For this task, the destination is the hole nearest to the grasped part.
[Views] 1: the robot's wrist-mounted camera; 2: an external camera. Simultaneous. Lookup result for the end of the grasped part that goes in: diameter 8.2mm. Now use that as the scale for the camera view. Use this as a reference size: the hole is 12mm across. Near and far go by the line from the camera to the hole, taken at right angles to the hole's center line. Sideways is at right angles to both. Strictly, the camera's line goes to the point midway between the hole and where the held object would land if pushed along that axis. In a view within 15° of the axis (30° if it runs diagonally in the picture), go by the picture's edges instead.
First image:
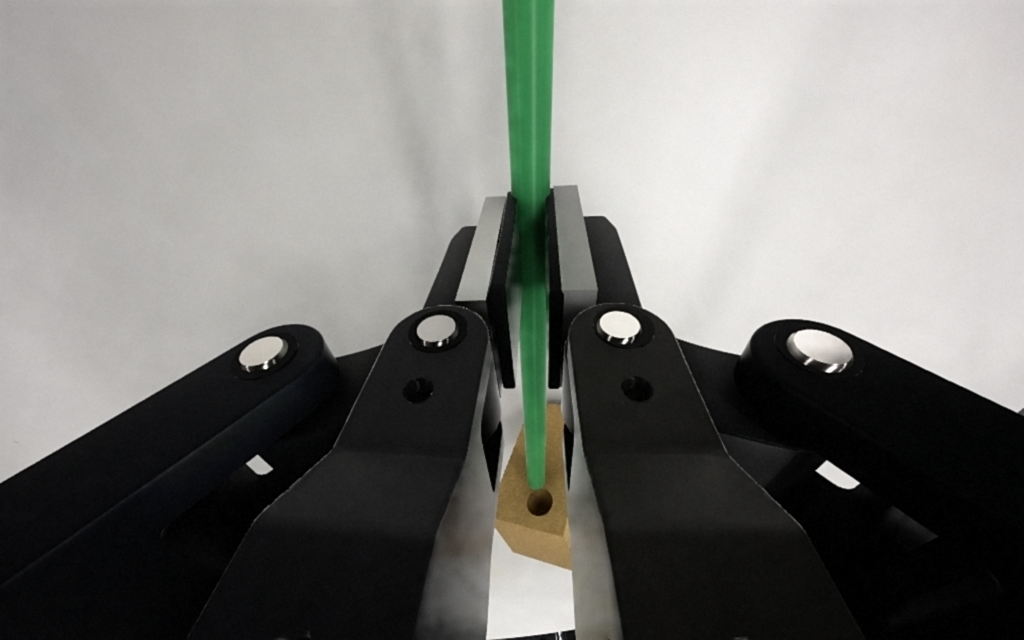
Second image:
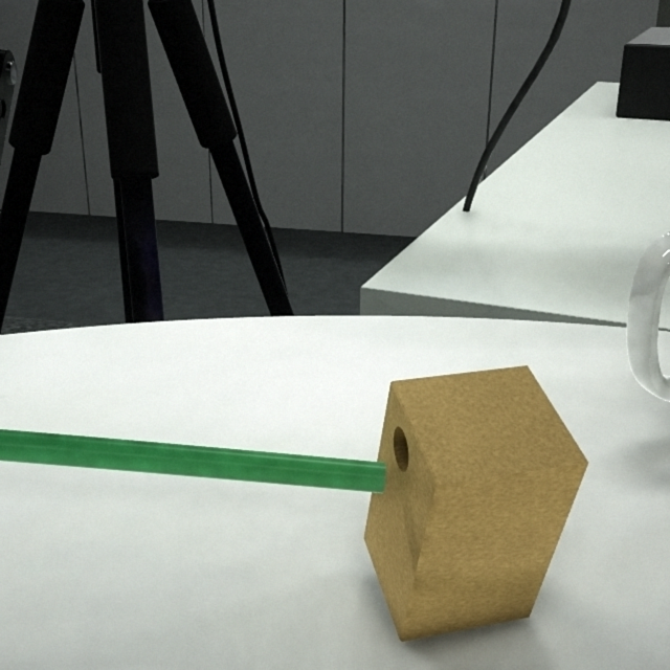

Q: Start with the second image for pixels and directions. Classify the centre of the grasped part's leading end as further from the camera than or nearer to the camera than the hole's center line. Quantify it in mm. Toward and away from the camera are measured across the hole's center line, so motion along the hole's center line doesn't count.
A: Further, 3.6 mm

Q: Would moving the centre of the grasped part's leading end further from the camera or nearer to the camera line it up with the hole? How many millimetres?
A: Nearer, 3.6 mm

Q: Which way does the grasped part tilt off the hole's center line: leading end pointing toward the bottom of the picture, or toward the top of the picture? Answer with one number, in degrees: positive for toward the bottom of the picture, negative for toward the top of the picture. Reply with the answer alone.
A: 12

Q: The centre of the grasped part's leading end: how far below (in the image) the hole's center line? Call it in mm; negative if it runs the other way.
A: 6.7

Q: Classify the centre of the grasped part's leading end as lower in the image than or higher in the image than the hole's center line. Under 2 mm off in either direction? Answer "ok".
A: Lower

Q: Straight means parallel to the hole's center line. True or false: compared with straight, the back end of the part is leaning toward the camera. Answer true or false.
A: false

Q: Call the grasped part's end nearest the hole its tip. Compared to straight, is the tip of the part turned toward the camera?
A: Yes
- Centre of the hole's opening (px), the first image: [539, 502]
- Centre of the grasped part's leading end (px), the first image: [536, 480]
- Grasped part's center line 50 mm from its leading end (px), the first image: [535, 419]
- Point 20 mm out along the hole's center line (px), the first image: [527, 478]
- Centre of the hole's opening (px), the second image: [400, 449]
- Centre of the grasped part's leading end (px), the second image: [383, 477]
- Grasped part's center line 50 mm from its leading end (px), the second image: [191, 462]
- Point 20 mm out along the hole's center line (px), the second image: [326, 459]
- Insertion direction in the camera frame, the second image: [0.96, -0.10, 0.25]
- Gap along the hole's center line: 4.6 mm
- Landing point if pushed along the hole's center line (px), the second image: [400, 475]
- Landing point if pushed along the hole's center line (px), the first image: [538, 485]
